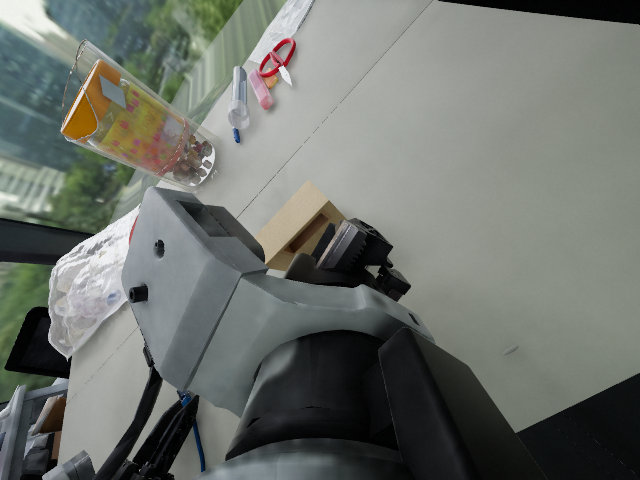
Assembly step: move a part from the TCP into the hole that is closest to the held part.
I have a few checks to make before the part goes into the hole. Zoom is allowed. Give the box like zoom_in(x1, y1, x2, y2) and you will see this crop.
zoom_in(240, 160, 390, 310)
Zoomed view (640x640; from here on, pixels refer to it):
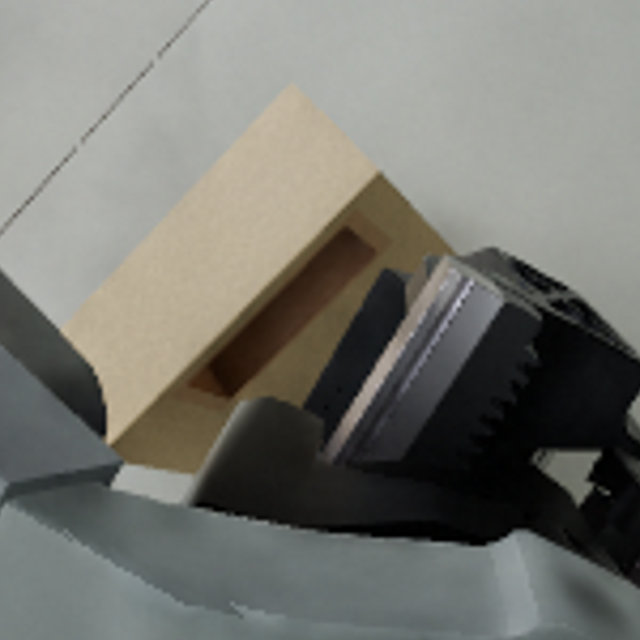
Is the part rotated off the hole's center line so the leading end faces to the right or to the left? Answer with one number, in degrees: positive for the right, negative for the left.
-12.0
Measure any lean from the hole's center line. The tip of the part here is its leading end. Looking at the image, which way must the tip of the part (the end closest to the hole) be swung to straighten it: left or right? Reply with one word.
right
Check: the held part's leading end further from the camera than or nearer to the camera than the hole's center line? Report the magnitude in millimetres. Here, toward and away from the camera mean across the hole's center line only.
Nearer, 18.0 mm
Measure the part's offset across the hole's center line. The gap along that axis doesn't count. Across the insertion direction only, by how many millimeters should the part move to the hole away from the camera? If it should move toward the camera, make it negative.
+18.0 mm
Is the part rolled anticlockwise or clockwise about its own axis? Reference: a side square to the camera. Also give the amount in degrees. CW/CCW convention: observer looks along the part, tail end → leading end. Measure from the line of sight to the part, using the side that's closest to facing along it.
Anticlockwise, 20.5°
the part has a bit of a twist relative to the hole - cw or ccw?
ccw
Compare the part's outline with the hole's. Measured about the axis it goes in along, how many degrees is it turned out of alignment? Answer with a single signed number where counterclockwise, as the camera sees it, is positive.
+12.9 degrees
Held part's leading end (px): [337, 382]
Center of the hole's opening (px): [284, 318]
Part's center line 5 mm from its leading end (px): [354, 395]
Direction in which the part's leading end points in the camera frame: [-0.71, -0.56, 0.42]
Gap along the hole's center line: 33.2 mm
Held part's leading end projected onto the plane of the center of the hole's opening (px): [261, 283]
